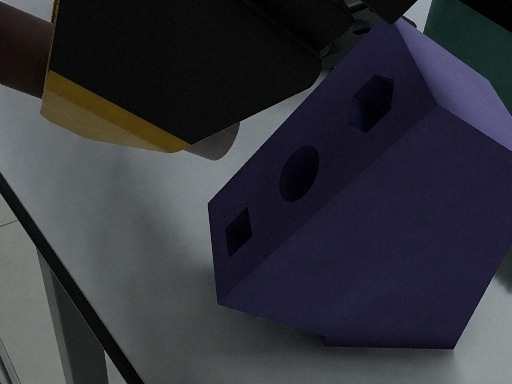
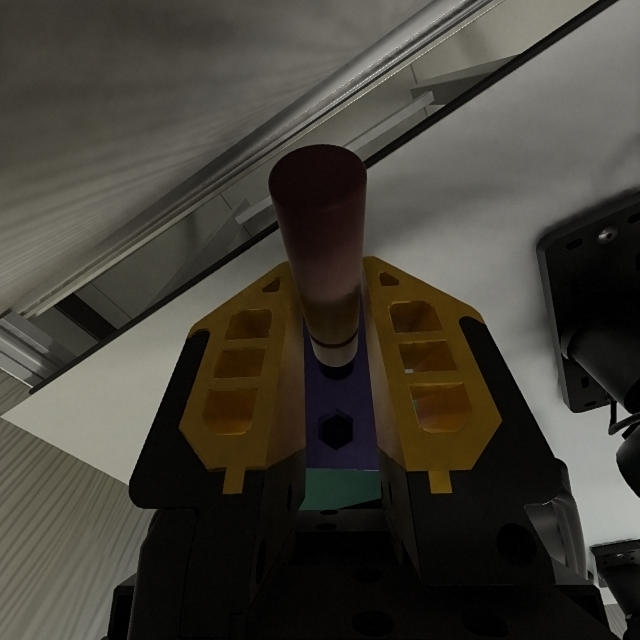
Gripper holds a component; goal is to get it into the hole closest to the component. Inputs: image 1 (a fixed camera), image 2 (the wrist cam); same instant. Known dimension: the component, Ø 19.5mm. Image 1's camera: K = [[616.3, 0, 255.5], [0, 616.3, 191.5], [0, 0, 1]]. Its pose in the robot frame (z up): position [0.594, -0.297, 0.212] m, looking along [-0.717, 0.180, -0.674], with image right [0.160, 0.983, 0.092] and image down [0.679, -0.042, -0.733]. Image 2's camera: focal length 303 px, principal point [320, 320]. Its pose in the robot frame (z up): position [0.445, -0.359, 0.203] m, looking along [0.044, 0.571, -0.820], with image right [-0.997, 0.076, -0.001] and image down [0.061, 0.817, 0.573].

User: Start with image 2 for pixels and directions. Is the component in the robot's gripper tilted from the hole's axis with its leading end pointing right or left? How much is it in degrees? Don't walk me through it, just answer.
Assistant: 1° right
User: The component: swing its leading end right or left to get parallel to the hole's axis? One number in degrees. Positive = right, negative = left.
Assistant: -1
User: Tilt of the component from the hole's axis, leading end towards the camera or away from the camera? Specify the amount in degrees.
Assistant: 4° towards
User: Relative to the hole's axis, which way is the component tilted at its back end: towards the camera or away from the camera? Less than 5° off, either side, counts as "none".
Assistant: none
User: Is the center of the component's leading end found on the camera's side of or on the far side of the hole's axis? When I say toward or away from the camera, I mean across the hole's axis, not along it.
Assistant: Camera's side
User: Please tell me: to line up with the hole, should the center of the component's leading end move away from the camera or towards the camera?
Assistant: Away
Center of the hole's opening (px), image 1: [298, 173]
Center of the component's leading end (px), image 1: [225, 131]
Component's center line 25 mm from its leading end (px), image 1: [151, 102]
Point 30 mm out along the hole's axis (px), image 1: [225, 139]
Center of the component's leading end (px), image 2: [335, 346]
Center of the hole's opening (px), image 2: [336, 361]
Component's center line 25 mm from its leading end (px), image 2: [332, 321]
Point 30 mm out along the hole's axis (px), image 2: [334, 343]
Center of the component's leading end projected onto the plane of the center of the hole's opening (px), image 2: [336, 365]
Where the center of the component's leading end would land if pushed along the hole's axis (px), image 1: [302, 168]
